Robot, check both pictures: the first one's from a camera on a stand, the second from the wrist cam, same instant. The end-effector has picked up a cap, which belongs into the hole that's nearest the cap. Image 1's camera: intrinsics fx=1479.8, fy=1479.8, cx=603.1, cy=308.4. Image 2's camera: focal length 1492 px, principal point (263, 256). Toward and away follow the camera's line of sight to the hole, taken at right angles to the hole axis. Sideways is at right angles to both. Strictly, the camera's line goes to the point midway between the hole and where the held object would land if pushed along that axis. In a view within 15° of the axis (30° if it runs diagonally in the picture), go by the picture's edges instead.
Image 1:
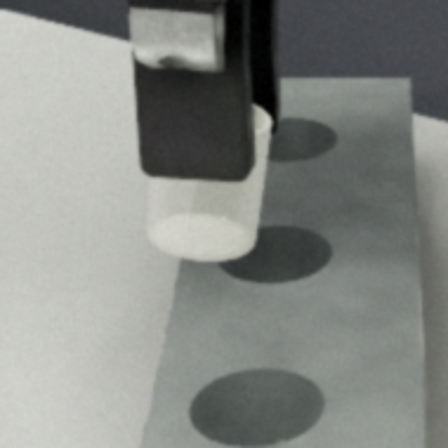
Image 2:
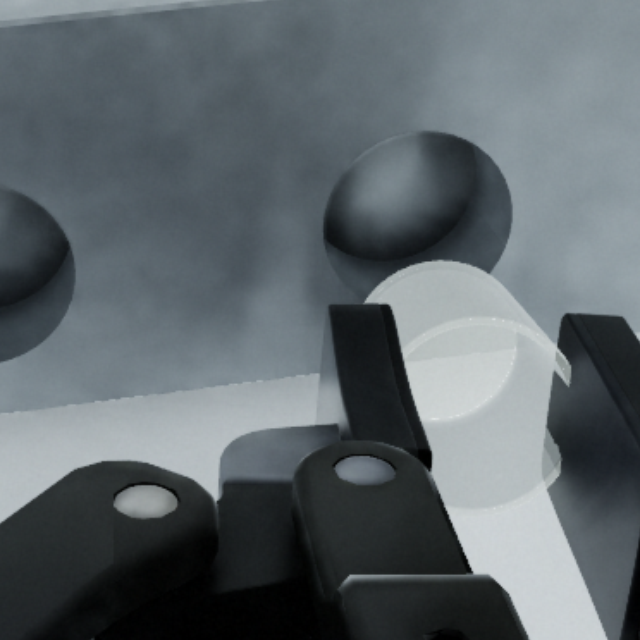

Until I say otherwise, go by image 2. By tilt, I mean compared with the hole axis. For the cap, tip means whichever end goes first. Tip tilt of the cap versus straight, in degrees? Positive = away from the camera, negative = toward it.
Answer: +10°
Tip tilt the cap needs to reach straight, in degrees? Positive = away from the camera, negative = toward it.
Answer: -10°
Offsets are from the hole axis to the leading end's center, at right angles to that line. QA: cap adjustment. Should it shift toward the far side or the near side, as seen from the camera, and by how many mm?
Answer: Near side, 14.0 mm
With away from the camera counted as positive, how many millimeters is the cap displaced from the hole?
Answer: 14.0 mm
